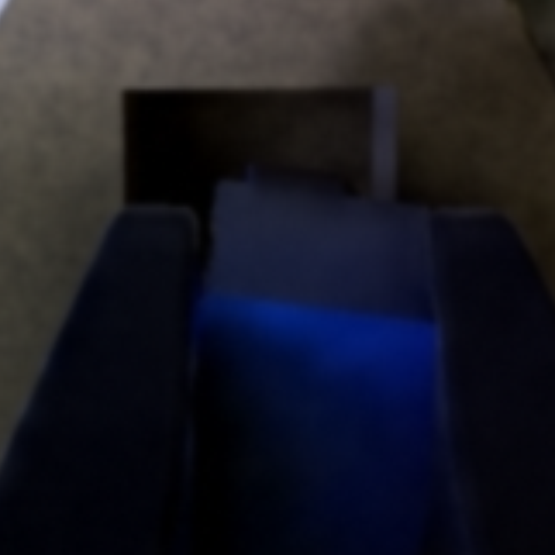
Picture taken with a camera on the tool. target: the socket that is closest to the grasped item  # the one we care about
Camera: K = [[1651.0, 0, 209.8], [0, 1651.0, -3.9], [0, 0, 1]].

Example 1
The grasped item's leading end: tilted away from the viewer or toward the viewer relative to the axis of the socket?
toward

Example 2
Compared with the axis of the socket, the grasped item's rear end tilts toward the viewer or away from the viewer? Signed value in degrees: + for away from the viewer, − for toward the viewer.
2

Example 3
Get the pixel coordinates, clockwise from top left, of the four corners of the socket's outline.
[121, 89], [396, 87], [392, 473], [130, 474]

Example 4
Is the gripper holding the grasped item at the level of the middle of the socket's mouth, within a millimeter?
yes

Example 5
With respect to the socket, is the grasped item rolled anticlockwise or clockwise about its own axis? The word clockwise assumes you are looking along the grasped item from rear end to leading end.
clockwise

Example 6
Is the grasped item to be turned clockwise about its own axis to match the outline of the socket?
no

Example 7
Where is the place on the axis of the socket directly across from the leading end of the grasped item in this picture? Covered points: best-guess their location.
[260, 289]

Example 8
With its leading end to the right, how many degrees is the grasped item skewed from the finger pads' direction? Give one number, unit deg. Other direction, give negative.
1

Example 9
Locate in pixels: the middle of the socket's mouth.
[260, 285]

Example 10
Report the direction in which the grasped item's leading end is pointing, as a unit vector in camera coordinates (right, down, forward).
[0.04, -0.23, 0.97]

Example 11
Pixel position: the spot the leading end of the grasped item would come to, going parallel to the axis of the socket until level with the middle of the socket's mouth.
[294, 286]

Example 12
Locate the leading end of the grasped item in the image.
[294, 290]

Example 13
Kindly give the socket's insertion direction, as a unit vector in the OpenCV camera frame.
[0.01, -0.20, 0.98]

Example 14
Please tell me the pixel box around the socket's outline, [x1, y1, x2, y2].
[121, 87, 396, 474]

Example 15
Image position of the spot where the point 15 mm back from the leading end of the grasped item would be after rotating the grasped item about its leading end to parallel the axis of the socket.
[306, 392]

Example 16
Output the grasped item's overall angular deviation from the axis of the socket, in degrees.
3°
